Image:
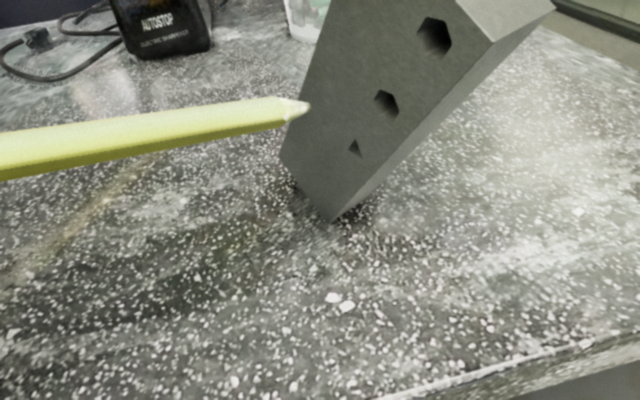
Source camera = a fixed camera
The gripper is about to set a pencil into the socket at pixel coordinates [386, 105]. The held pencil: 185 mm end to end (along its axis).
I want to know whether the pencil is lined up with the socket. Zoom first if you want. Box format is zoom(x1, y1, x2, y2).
zoom(190, 10, 430, 250)
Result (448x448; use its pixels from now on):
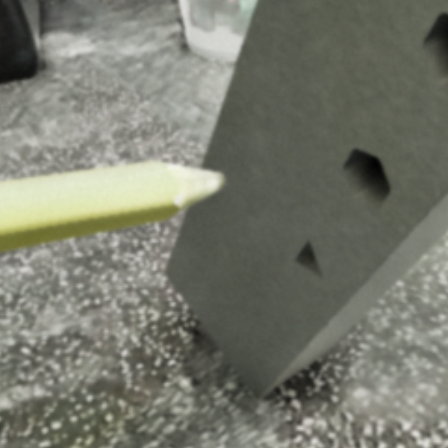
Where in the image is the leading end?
[222, 180]
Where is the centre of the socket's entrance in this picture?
[366, 179]
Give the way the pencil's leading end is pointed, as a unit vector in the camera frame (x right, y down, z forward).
[0.77, -0.27, 0.58]
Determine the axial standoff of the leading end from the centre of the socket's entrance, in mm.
22.3 mm
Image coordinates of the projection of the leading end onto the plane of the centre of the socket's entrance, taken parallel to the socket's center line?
[329, 127]
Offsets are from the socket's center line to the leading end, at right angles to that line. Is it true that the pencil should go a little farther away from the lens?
No
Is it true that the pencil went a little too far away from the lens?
Yes
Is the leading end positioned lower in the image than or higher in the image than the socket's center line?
Higher
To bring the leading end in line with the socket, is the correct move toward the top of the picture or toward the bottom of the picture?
Down
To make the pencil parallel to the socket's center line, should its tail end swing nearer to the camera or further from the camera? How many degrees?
Further, 9°
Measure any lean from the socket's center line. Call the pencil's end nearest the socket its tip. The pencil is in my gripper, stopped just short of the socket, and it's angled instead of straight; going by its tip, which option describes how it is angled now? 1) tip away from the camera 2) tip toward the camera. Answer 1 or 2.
1
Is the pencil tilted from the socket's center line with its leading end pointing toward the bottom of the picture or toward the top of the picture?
Down
